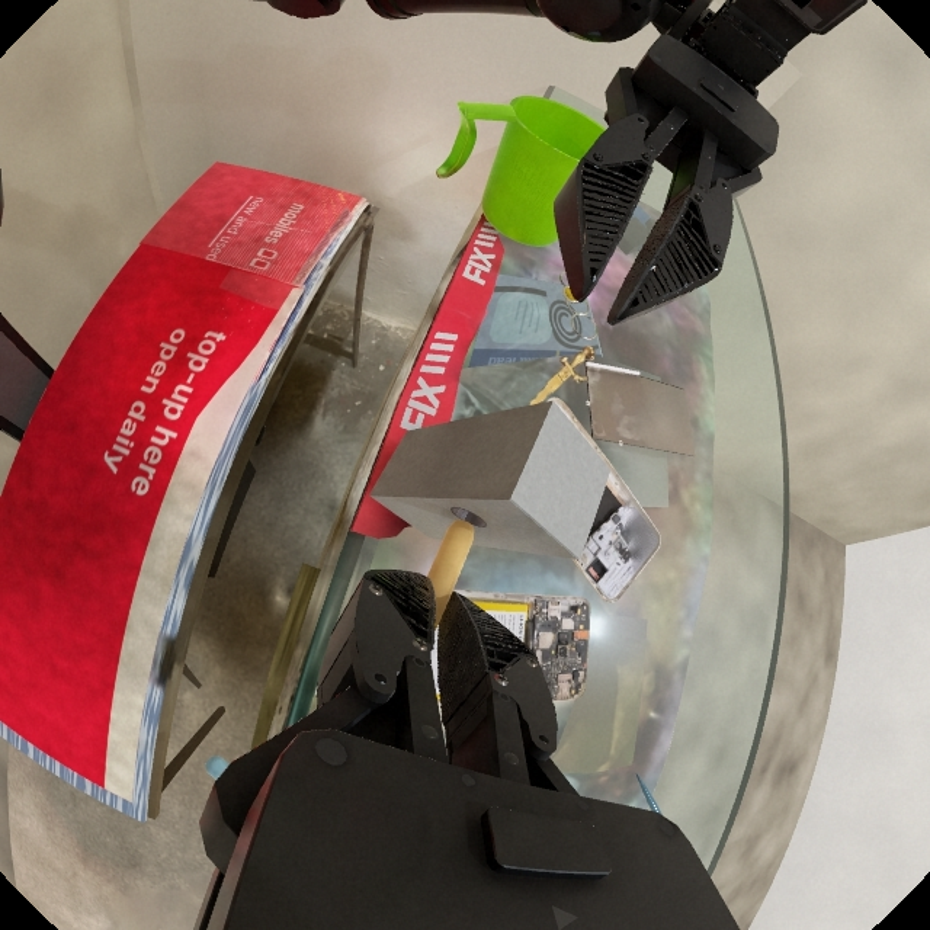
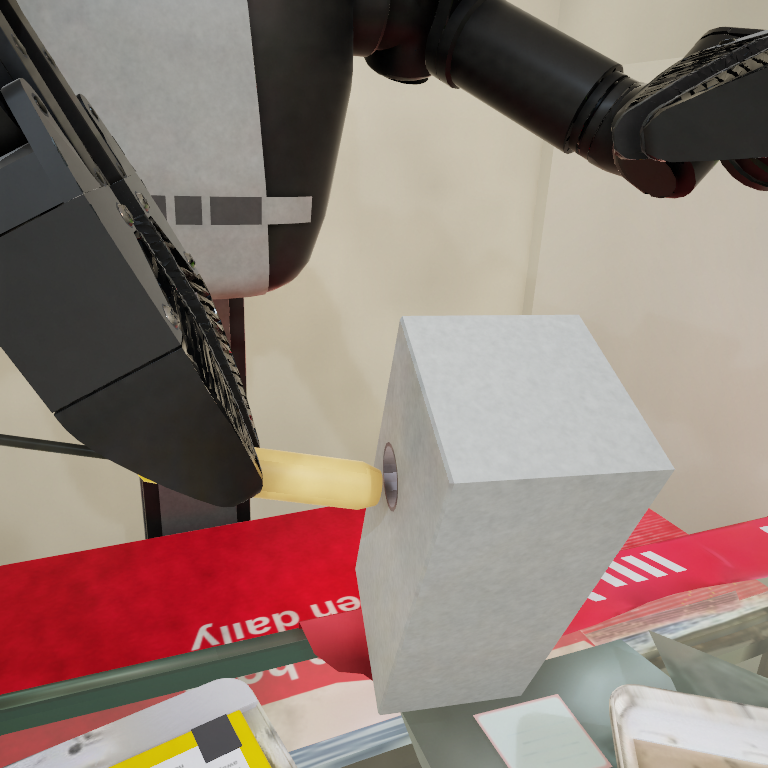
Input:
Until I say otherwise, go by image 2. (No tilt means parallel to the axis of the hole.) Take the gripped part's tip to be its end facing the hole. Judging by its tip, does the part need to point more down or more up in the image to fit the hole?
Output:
up
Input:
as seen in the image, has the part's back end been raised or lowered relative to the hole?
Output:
it's been raised.
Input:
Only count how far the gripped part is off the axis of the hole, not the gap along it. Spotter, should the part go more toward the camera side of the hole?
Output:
Yes
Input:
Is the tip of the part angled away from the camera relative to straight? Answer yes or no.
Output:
yes
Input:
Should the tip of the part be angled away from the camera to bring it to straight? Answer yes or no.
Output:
no
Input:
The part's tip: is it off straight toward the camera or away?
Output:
Away, by 6.6°.
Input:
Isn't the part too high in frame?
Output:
No
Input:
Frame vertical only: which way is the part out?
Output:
Toward the bottom
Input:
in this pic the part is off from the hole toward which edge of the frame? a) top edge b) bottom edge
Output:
b
